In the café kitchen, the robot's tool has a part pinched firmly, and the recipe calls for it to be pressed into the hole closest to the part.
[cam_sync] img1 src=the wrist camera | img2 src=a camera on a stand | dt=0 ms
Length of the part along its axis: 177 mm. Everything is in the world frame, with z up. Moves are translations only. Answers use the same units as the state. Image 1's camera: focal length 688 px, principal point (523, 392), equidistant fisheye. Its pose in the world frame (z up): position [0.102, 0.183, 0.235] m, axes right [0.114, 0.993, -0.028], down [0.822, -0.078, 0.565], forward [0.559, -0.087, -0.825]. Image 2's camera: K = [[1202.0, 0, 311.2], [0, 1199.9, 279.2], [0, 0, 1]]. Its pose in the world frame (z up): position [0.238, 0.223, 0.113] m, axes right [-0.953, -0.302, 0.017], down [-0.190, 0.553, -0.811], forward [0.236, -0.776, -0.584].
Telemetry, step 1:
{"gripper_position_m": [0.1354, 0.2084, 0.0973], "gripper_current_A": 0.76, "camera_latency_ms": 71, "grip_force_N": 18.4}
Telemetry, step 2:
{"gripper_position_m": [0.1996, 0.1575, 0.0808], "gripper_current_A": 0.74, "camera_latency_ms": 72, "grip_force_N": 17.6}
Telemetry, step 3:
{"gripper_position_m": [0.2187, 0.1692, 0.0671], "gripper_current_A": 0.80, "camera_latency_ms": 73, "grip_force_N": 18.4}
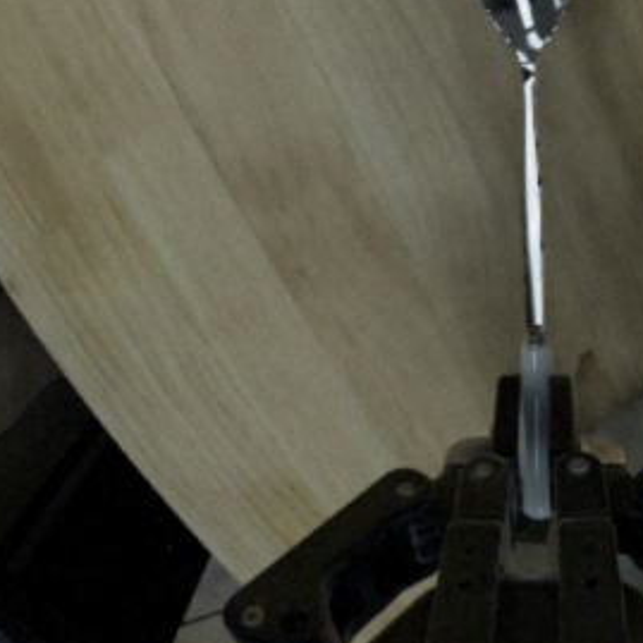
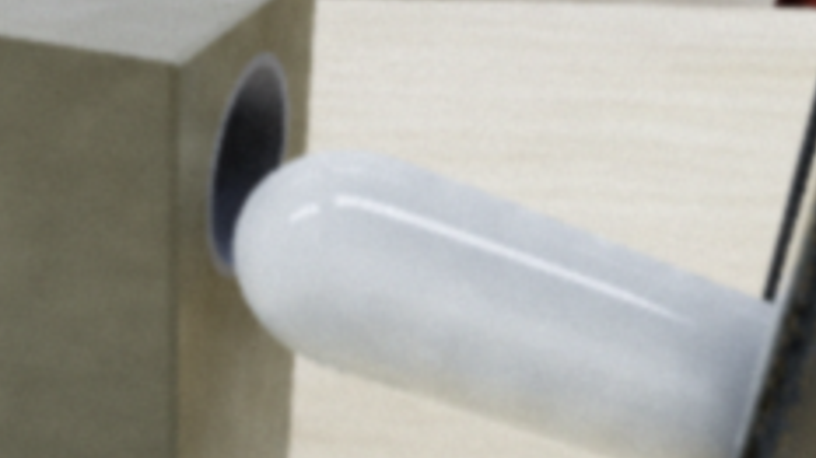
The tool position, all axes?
[0.2187, 0.1692, 0.0671]

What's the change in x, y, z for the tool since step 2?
[0.0191, 0.0117, -0.0137]

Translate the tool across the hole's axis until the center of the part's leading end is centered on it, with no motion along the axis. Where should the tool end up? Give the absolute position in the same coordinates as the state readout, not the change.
[0.2187, 0.1601, 0.0652]

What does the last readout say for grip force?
18.4 N

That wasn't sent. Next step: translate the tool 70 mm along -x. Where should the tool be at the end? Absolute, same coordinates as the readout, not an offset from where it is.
[0.1487, 0.1692, 0.0671]
